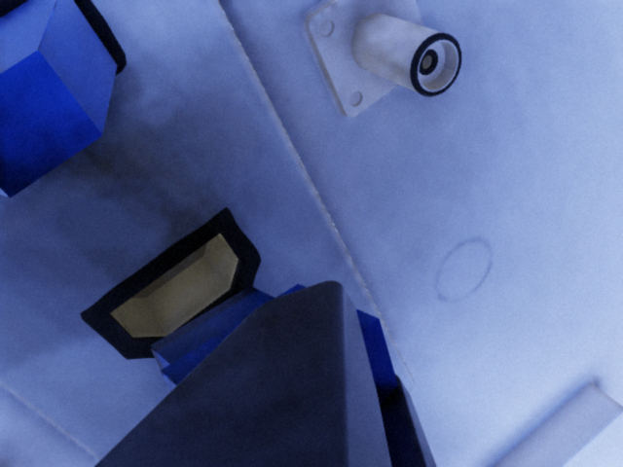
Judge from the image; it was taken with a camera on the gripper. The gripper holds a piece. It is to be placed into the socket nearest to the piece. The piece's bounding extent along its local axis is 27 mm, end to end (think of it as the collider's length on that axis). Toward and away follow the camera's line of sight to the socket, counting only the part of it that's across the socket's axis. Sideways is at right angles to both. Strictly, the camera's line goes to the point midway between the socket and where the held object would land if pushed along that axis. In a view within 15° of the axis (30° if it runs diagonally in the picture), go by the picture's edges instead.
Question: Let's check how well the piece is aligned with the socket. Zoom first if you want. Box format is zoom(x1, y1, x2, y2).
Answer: zoom(50, 170, 300, 420)
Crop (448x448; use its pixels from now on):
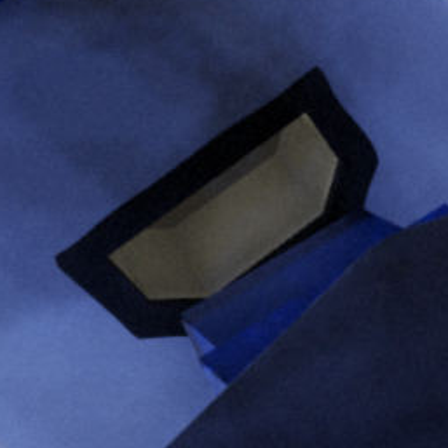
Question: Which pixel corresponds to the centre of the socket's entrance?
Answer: (236, 222)
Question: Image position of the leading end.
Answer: (290, 299)
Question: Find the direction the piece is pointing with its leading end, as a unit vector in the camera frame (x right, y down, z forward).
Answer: [-0.58, -0.18, 0.79]
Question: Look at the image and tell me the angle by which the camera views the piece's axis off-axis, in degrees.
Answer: 33°
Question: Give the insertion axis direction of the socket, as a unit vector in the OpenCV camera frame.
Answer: [-0.49, -0.44, 0.76]
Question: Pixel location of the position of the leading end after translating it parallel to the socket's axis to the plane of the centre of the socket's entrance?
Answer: (272, 271)
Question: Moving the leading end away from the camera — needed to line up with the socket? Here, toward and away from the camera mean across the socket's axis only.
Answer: no
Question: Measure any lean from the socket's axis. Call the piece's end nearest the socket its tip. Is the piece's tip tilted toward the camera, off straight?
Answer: No.
